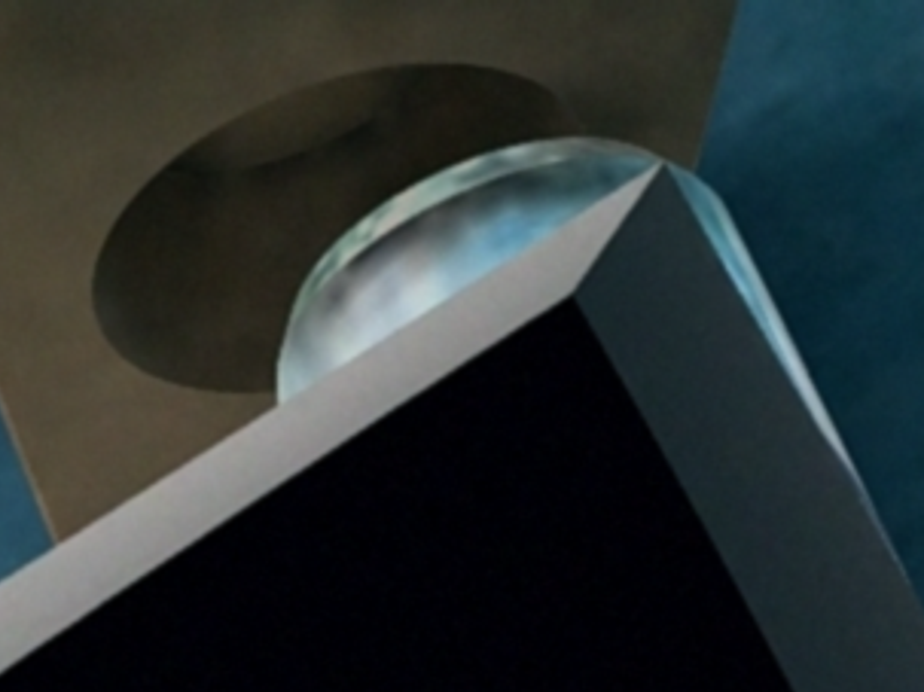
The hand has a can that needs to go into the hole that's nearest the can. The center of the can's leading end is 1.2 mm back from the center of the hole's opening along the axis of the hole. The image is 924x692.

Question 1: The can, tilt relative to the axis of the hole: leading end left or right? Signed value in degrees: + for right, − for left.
-1.3
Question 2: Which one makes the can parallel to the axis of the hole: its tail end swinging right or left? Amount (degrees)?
left, 1.3°
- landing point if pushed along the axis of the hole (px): [482, 267]
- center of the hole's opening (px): [349, 246]
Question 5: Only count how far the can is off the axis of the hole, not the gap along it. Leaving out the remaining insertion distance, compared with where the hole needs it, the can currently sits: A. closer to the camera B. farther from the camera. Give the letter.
B
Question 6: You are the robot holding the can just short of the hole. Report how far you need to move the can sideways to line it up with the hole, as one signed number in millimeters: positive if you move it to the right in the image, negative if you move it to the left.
-12.7 mm
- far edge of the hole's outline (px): [403, 359]
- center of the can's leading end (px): [485, 275]
